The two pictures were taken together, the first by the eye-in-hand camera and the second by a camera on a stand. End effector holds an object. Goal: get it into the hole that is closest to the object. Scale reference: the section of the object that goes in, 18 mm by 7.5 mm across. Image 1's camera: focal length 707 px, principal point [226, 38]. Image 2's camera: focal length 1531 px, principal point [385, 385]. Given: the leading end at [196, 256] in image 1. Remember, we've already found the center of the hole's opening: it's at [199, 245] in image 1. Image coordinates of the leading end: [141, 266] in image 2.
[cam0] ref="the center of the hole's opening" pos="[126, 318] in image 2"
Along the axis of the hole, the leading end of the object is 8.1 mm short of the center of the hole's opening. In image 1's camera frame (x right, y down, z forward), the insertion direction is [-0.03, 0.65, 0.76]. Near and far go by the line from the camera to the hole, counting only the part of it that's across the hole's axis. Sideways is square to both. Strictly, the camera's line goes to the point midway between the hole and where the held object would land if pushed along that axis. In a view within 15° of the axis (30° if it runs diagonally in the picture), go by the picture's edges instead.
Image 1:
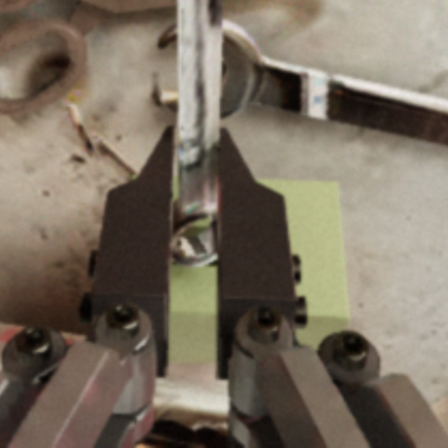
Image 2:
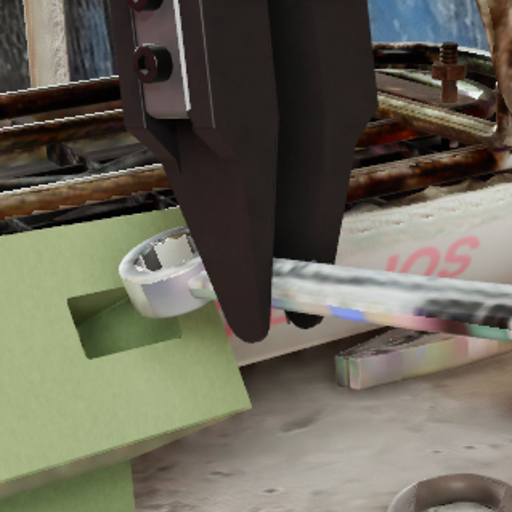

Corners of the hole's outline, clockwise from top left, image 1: [160, 225], [239, 227], [239, 266], [157, 264]
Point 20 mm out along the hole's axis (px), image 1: [199, 210]
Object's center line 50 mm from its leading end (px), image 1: [195, 84]
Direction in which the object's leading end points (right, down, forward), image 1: [-0.01, 0.90, 0.43]
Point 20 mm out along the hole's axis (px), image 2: [194, 281]
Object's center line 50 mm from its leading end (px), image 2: [365, 291]
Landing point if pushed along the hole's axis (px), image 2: [114, 281]
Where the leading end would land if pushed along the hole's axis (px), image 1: [196, 269]

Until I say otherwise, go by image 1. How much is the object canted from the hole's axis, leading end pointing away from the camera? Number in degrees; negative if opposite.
-24

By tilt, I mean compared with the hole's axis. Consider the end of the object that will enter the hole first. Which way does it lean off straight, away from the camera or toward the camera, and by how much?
Toward the camera, 24°

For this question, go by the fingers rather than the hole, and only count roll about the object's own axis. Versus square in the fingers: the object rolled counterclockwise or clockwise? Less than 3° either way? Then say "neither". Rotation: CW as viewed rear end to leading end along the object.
Counterclockwise

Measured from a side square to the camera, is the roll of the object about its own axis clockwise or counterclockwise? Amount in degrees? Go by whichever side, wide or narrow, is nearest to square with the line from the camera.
Counterclockwise, 20°

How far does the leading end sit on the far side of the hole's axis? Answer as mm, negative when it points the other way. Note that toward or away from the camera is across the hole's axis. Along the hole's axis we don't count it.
-7

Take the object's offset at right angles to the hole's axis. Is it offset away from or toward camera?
Toward

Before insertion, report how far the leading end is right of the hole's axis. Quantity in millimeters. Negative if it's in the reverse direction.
-1

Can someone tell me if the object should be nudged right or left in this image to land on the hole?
It should be nudged right.

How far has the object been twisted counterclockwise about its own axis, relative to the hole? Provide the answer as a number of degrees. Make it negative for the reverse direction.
23
